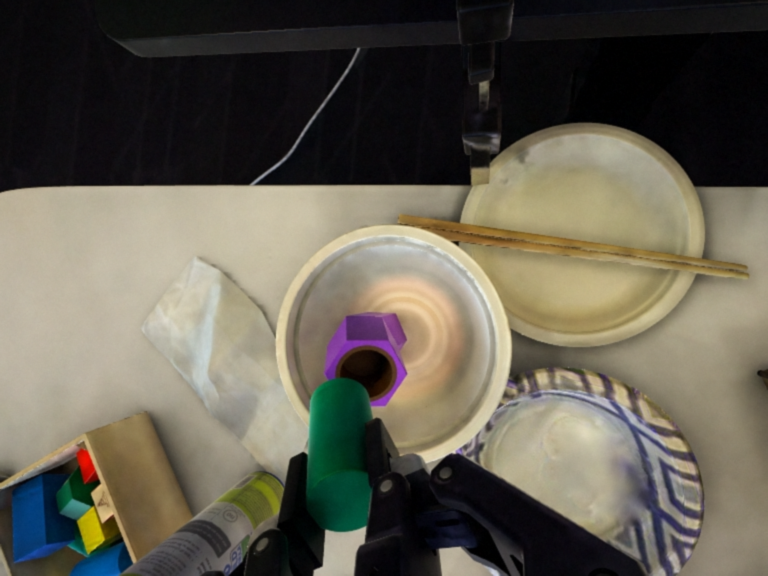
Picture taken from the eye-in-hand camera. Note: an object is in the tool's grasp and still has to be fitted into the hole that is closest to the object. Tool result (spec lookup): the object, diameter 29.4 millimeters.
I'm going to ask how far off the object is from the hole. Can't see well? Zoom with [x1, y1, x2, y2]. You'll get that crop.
[190, 310, 450, 570]
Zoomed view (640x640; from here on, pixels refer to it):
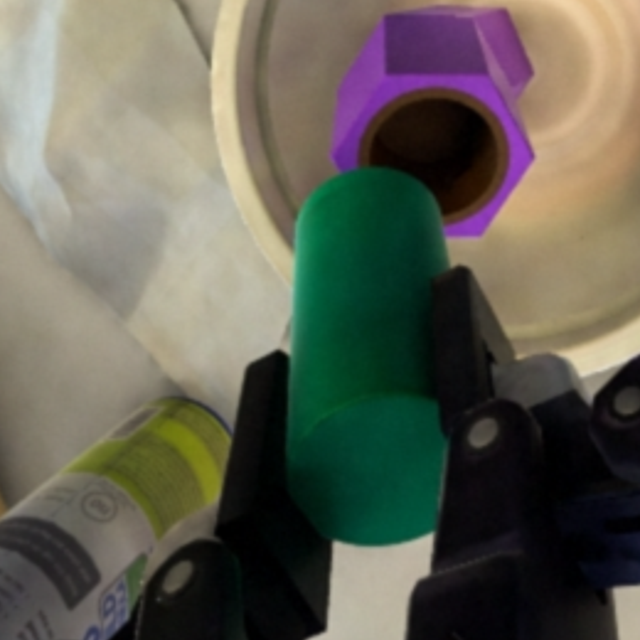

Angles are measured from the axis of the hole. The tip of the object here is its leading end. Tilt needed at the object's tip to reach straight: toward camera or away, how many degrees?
Away, 6°

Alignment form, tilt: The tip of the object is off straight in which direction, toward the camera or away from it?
The tip is off straight by 6° toward the camera.

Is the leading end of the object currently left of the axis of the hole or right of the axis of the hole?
Left

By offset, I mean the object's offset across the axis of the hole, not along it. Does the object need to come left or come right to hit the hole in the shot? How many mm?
Right, 14.6 mm
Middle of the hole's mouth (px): (434, 158)
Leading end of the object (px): (369, 228)
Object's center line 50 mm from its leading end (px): (384, 423)
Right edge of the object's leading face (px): (441, 221)
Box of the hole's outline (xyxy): [369, 97, 498, 217]
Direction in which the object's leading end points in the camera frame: [-0.15, -0.34, 0.93]
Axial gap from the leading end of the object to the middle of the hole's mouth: 30.6 mm
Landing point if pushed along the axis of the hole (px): (371, 161)
